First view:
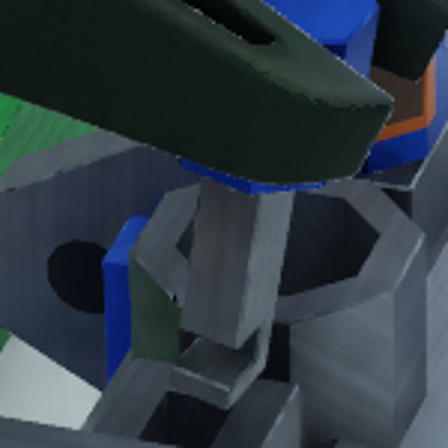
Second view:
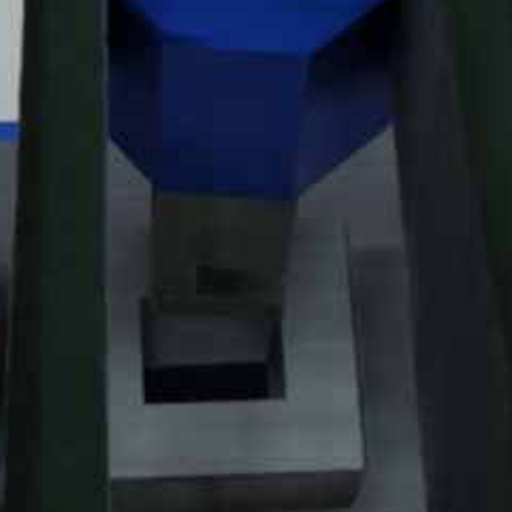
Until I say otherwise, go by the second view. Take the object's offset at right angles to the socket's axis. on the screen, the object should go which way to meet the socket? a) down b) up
a
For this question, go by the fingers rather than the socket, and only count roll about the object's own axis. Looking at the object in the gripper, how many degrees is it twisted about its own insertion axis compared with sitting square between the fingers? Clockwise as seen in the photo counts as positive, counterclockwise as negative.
5°
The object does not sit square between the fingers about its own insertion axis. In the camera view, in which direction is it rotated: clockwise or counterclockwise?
Clockwise
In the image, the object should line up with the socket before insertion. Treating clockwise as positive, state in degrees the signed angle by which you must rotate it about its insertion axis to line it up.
-8°
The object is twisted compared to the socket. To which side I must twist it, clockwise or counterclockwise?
Counterclockwise
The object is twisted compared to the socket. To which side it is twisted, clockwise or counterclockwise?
Clockwise
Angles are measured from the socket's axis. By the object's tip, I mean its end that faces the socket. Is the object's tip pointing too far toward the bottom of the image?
Yes
